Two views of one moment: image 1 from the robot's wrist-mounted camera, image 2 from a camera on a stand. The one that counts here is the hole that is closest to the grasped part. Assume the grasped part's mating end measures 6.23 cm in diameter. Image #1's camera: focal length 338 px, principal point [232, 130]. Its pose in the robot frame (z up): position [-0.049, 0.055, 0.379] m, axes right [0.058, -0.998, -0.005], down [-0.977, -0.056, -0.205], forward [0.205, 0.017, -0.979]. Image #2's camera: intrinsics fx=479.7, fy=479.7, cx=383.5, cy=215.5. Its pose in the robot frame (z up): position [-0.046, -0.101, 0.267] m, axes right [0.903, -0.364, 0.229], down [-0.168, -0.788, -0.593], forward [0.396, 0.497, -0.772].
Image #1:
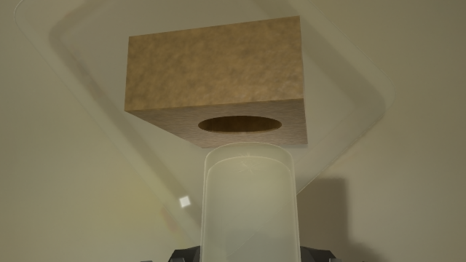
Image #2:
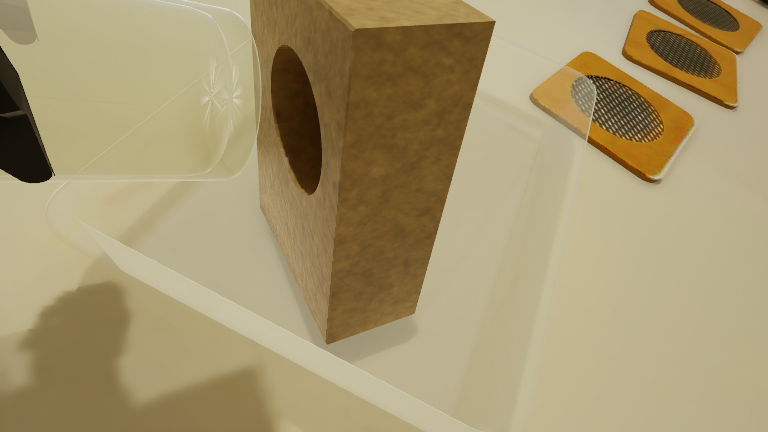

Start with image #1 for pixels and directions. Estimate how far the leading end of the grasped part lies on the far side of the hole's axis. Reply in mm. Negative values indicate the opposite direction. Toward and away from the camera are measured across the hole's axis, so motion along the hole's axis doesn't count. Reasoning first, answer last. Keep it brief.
Image #1: leading end at [248, 157], hole at [239, 126]
Image #2: leading end at [233, 98], hole at [293, 122]
Let g be the gap along the axis, d the offset away from image #1's camera, and s the offset to the right in image #1
s ≈ 6.6 mm
In image #1 it looks 22.5 mm out along the axis: 0.98 g + 0.22 d = 22.5
In image #2 it looks -12.1 mm across the axis (down is positive): 0.73 d + 0.69 s = -12.1
Solving: g = 28.1 mm, d = -22.8 mm
Answer: -22.8
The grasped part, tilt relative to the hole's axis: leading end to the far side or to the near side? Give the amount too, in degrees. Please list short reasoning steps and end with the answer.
If it were straight, the grasped part would be seen about 83° from end-on
It's seen about 68° from end-on
Its tail end leans 83 - 68 = 15° to the near side, so its leading end points to the far side
Answer: far side, 15°
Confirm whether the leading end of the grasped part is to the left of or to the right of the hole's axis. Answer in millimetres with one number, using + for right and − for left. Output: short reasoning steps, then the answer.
Leading end at [248, 157], hole at [239, 126]
Gap along the axis ≈ 28.2 mm
Pushed straight in, it lands at [248, 119]
Its miss has a component of 8.7 px right
Scale that way ≈ 1.31 px/mm
Offset = 8.7 / 1.31 = 6.6 mm
Answer: +6.6
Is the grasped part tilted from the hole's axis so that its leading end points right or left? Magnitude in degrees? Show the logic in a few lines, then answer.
Leading end at [248, 157]
50 mm back along its center line: [249, 229]
If it were straight, that would be at [249, 230]
The difference has a component of 0.5 px left
At about 1.51 px/mm, that's 0.5 / 1.51 = 0.3 mm
Its tail end leans asin(0.3 / 50) = 0° that way
Answer: 0°
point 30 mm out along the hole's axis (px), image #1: [240, 163]
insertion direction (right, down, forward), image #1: [0.00, -0.98, 0.21]
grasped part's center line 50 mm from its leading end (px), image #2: [78, 83]
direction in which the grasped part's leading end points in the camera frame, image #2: [0.80, -0.05, 0.60]
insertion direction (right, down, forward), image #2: [0.88, -0.22, 0.43]
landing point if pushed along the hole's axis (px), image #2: [303, 90]
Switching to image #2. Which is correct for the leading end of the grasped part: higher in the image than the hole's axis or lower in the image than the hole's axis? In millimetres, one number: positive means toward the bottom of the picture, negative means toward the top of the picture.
-12.7
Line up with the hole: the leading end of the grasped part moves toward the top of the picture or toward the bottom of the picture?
down
